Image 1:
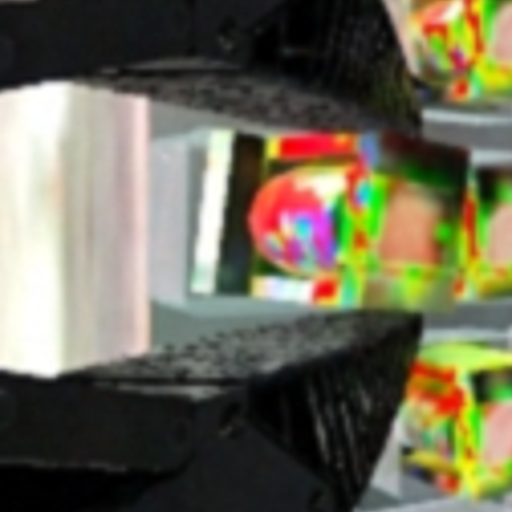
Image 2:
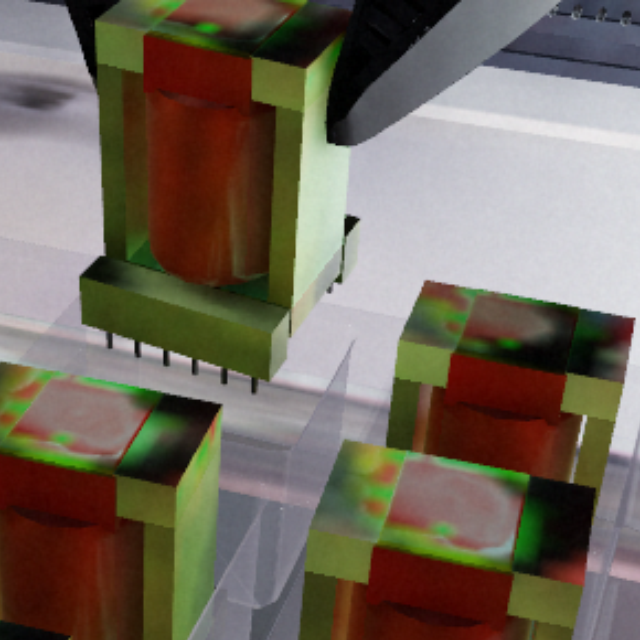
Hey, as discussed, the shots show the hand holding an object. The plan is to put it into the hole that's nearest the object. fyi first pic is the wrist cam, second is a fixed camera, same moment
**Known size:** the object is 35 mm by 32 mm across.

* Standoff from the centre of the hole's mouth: 5.6 mm
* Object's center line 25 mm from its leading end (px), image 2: (226, 185)
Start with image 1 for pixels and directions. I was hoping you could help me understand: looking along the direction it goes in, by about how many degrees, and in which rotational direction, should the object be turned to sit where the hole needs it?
6° counterclockwise
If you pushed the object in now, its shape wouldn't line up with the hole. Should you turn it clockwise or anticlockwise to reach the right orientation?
Turn it anticlockwise.
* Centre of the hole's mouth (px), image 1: (286, 224)
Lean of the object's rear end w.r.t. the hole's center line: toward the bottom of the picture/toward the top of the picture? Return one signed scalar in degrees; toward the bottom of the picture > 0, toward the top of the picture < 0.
-1
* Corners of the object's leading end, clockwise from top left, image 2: (194, 251), (333, 291), (255, 395), (106, 348)
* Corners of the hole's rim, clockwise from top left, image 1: (188, 125), (375, 141), (371, 310), (184, 319)
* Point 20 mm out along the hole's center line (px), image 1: (324, 226)
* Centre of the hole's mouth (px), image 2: (209, 360)
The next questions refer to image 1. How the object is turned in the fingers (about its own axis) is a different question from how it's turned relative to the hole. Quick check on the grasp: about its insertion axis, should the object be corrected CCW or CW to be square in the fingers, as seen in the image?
CCW
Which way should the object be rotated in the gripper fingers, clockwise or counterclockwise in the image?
Counterclockwise
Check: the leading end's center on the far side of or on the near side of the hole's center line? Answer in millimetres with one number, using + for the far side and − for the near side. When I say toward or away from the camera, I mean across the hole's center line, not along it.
-4.5
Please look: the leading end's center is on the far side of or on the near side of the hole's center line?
Near side
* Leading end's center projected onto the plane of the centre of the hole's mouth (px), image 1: (264, 221)
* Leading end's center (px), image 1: (274, 222)
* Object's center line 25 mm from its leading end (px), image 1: (338, 223)
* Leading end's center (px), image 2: (223, 318)
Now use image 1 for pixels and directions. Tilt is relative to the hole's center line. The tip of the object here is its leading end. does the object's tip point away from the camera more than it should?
no
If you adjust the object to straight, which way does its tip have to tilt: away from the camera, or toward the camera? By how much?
Away from the camera, 6 degrees
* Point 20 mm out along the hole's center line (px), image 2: (213, 250)
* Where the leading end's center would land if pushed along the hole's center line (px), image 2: (221, 348)
